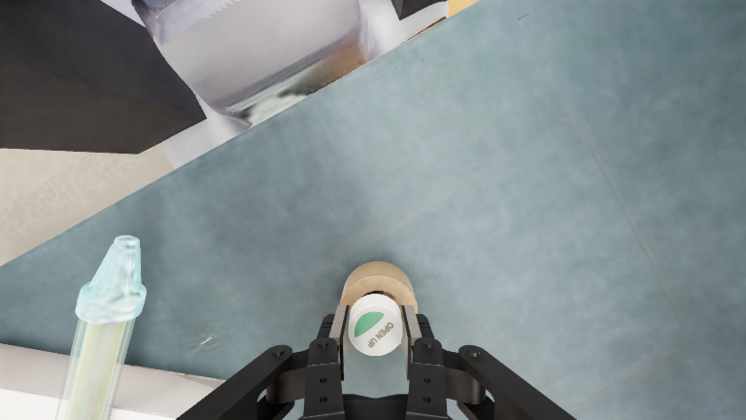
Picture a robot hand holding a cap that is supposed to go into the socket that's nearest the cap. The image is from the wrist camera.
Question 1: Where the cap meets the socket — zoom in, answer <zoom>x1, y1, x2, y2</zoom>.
<zoom>330, 250, 430, 350</zoom>
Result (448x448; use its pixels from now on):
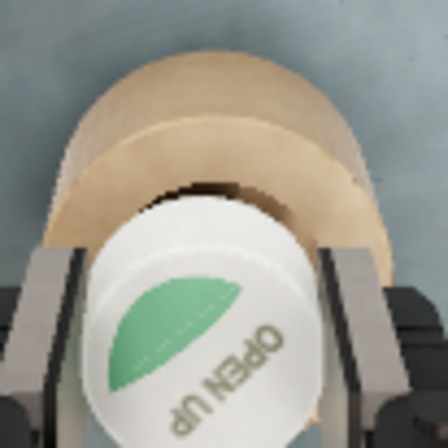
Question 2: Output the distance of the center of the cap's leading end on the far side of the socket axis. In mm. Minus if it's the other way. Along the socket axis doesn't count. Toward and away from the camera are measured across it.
-6.1
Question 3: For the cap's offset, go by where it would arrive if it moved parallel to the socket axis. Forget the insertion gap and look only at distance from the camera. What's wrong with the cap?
Too close to the camera.
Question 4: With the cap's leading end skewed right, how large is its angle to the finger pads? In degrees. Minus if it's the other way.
-1
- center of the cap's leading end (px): (202, 308)
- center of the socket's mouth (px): (215, 288)
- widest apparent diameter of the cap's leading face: 236 px
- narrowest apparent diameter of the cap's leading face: 220 px
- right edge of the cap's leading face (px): (319, 305)
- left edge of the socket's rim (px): (104, 290)
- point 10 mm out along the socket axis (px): (216, 322)
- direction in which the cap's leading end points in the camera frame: [-0.01, -0.14, 0.99]
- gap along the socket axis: 17.9 mm
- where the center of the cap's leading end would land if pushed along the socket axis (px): (201, 248)
